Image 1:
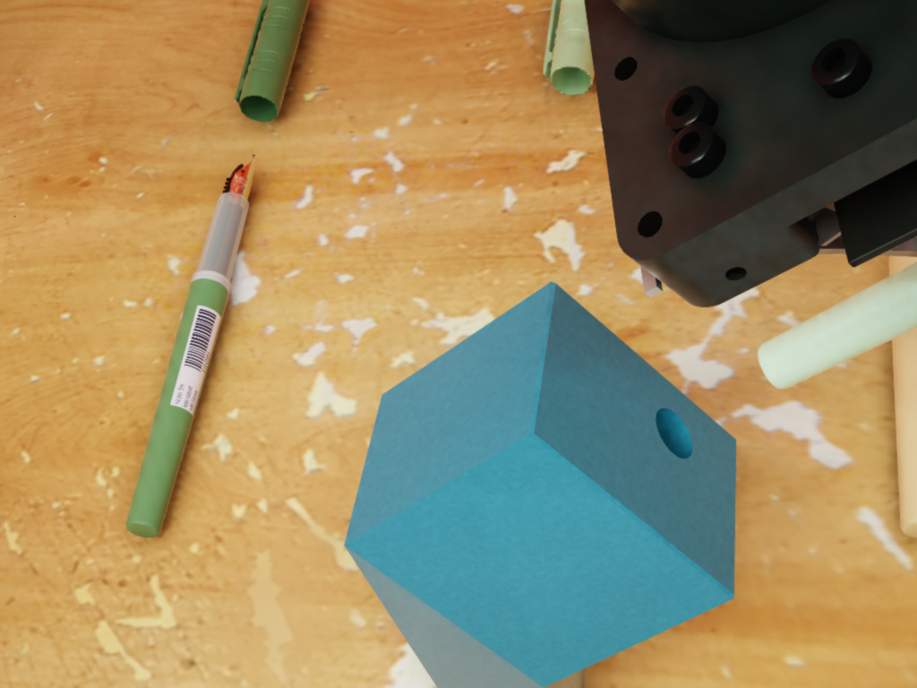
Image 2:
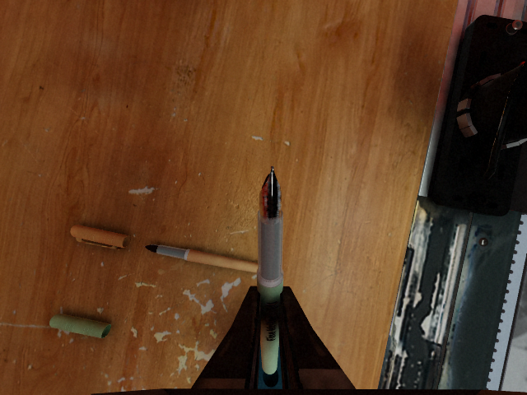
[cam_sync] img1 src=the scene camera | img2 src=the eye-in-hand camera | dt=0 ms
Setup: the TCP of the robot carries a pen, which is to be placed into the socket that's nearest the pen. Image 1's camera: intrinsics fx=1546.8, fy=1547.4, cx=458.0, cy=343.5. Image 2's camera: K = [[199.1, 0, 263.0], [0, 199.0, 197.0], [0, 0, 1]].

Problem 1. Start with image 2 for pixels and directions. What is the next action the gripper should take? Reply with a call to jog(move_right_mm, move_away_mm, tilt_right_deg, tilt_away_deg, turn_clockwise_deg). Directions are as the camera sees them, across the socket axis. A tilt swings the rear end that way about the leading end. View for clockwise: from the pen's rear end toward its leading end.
jog(0.8, 2.0, 0, -4, 0)
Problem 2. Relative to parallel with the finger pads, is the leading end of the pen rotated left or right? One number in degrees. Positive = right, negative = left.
1
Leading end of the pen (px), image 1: [769, 368]
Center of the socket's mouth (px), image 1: [674, 433]
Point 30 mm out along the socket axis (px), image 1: [798, 363]
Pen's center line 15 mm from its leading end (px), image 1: [839, 333]
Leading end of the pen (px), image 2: [269, 365]
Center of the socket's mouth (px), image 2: [270, 376]
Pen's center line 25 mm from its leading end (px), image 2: [269, 343]
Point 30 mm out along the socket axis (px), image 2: [270, 358]
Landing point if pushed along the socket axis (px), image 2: [269, 380]
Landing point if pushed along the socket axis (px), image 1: [667, 426]
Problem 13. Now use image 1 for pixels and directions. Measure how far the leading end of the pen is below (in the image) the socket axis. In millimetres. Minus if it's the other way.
-1.9
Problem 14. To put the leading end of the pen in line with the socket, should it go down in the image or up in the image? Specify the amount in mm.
1.9 mm down
